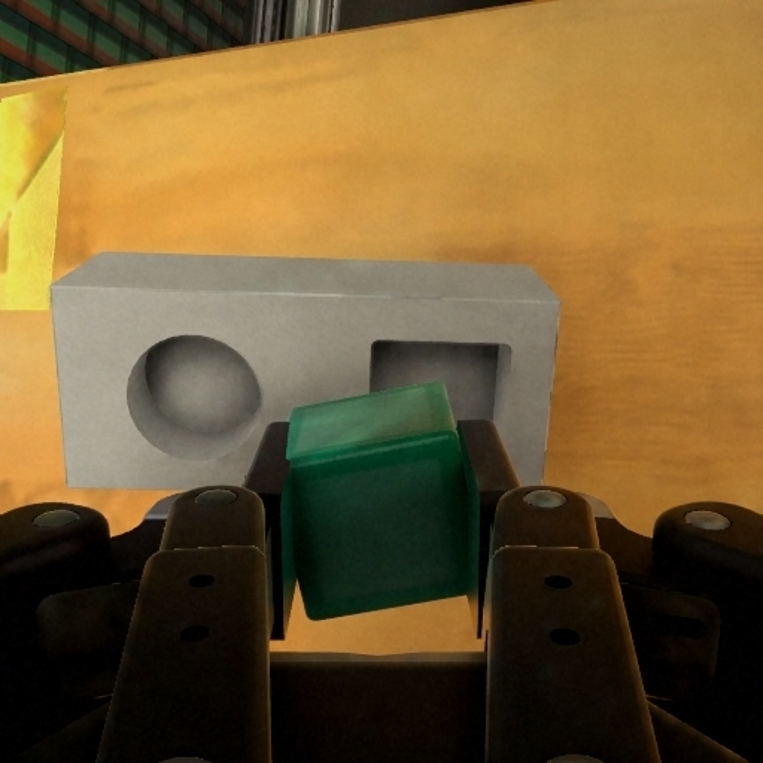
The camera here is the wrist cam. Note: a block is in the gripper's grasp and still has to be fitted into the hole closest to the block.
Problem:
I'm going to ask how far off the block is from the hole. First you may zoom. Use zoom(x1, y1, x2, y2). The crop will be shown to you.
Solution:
zoom(210, 230, 600, 620)
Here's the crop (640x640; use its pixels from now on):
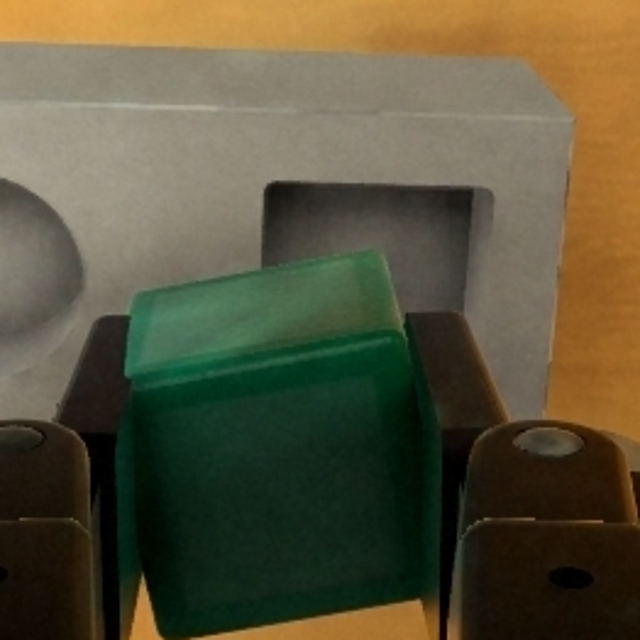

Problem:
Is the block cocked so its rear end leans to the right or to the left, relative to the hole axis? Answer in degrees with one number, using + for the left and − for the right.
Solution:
0.7

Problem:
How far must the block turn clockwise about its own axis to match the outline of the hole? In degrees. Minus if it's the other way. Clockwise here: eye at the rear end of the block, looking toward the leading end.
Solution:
12.9

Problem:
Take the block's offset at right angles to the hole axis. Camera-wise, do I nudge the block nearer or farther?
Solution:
farther

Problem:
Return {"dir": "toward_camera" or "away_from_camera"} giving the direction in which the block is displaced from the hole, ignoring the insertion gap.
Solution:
{"dir": "toward_camera"}

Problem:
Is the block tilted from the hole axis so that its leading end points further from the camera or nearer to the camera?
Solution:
Further

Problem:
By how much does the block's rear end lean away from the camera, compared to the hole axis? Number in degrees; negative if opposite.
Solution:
-3.2

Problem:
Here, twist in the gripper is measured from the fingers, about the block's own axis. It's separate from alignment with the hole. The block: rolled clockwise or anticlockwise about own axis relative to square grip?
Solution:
Anticlockwise

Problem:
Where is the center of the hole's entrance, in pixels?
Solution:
(373, 289)

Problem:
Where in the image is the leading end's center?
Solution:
(278, 382)

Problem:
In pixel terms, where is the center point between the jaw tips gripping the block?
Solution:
(276, 397)

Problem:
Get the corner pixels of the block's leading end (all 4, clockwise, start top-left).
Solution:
(127, 290), (383, 243), (423, 470), (179, 514)

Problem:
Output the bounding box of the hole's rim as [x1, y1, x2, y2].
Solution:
[256, 180, 495, 391]

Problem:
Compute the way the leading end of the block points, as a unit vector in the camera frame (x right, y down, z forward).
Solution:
[0.00, -0.27, 0.96]

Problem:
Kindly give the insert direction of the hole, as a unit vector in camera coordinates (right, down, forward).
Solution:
[-0.02, -0.32, 0.95]

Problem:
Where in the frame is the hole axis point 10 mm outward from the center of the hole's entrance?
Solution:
(380, 316)

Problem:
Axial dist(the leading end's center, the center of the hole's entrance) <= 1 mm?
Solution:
No

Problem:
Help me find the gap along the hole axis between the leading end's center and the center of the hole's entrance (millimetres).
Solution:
30 mm

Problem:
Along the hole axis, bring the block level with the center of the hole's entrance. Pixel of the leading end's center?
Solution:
(273, 288)

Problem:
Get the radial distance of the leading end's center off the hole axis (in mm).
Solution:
13 mm
